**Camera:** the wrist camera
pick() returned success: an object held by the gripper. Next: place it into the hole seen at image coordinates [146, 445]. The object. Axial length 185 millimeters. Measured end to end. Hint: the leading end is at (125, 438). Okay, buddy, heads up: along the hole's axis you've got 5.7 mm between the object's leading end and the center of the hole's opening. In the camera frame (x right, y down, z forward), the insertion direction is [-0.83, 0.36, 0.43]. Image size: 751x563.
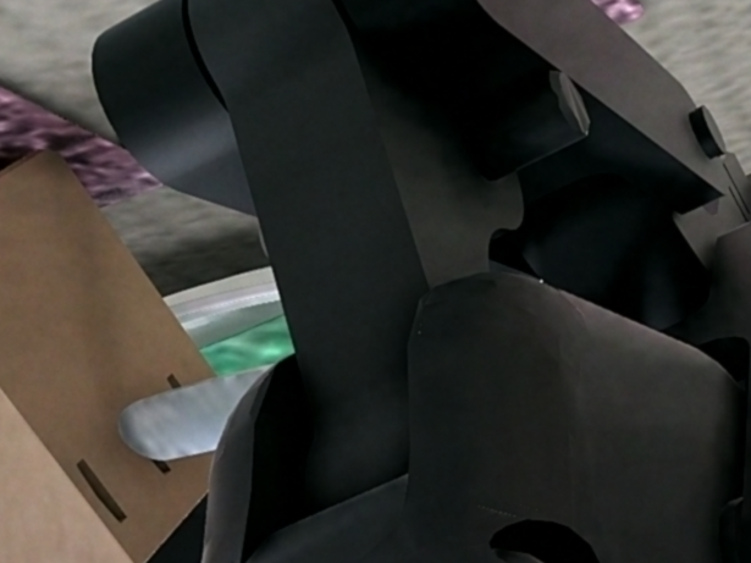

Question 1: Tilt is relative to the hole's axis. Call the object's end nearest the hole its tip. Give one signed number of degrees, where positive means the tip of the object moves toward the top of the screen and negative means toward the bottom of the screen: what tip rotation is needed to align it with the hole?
-5

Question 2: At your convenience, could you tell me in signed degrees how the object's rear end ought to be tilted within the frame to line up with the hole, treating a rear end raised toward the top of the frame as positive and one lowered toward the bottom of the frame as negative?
+5°

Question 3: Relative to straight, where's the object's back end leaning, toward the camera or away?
It's leaning toward the camera.

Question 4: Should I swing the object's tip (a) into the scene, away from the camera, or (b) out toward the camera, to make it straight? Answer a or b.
b

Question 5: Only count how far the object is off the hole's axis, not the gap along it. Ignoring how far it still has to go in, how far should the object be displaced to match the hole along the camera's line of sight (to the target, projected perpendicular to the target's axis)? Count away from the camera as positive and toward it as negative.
+10 mm

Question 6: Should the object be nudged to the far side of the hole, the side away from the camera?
Yes
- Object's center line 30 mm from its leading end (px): (226, 411)
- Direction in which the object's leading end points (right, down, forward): [-0.79, 0.24, 0.56]
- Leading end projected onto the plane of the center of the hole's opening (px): (104, 446)
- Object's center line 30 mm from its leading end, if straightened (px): (239, 389)
